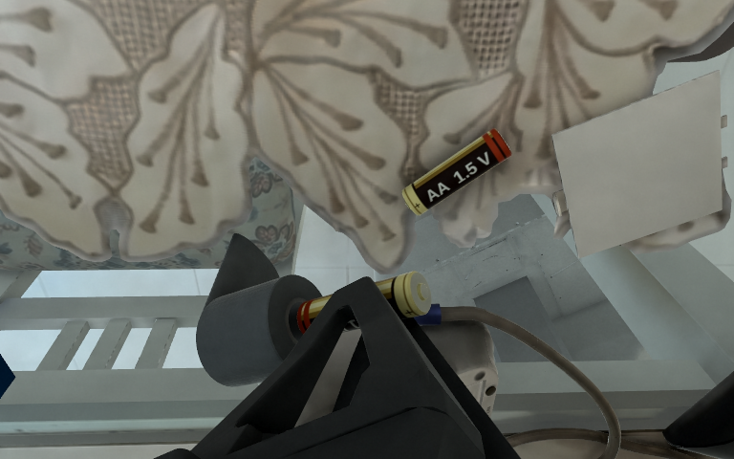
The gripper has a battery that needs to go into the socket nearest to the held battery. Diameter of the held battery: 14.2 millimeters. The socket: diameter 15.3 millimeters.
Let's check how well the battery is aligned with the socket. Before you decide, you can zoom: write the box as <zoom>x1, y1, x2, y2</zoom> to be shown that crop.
<zoom>280, 210, 470, 400</zoom>
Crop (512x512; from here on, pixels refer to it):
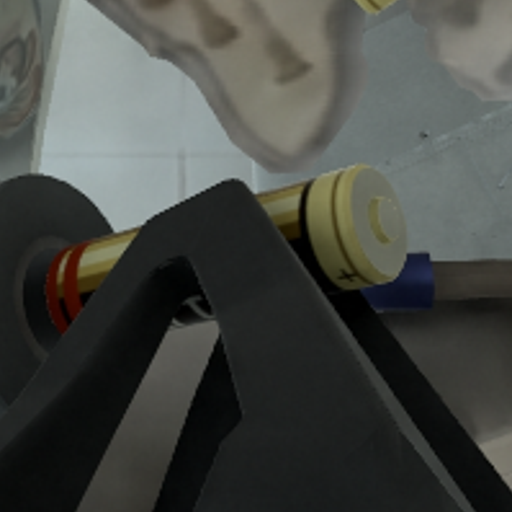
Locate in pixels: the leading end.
(77, 297)
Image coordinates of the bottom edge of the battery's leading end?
(88, 348)
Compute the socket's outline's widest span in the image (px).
112 px
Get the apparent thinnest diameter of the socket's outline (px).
70 px
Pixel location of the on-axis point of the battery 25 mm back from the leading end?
(220, 261)
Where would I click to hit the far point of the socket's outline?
(93, 294)
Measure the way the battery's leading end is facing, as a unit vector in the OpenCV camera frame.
[-0.80, 0.29, 0.52]
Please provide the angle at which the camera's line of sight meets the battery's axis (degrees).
48 degrees
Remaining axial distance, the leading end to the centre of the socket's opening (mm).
1.5 mm
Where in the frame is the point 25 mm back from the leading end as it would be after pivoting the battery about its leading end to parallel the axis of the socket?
(226, 259)
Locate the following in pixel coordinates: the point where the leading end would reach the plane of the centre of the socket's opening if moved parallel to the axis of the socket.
(69, 299)
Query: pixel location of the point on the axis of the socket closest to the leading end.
(68, 301)
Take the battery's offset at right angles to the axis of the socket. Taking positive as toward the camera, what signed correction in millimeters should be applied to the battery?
+2.1 mm
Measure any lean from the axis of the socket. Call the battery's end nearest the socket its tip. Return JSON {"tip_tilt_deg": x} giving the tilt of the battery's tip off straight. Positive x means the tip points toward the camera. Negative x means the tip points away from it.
{"tip_tilt_deg": -3}
